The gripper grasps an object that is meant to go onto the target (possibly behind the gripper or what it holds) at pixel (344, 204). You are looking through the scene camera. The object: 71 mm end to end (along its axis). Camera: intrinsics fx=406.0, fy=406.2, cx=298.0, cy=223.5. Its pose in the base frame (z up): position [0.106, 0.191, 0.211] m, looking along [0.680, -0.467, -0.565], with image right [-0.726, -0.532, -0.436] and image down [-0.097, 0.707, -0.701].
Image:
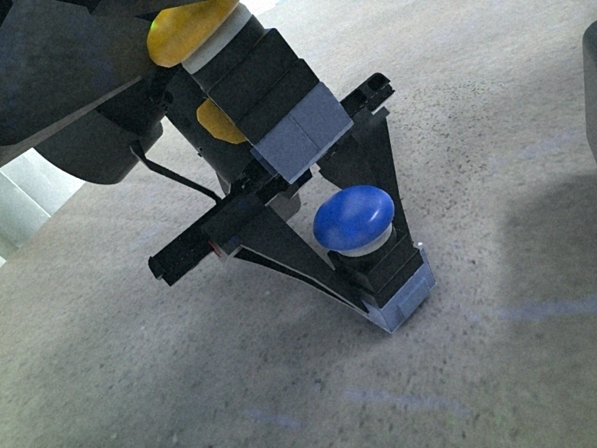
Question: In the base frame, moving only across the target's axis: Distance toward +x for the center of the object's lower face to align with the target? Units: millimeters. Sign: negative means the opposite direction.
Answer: -3
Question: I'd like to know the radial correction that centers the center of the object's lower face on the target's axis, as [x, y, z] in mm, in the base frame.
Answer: [-2.5, -3.2, 0.0]
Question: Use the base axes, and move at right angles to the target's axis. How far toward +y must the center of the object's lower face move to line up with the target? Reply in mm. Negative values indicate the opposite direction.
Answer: -3
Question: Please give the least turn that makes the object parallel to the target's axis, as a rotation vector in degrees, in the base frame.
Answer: [7, -10, 0]
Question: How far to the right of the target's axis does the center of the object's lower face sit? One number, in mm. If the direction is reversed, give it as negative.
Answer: -4
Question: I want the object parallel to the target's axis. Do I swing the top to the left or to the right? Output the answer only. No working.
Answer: Right
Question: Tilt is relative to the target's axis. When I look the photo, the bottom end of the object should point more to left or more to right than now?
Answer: left
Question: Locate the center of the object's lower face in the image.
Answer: [303, 146]
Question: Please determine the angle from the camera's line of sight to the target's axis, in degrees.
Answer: 55°
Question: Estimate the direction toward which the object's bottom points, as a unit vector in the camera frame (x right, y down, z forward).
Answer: [0.62, 0.61, 0.49]
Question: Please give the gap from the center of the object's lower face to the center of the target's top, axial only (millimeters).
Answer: 36 mm
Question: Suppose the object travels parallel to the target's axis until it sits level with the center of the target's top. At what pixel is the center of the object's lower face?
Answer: [337, 208]
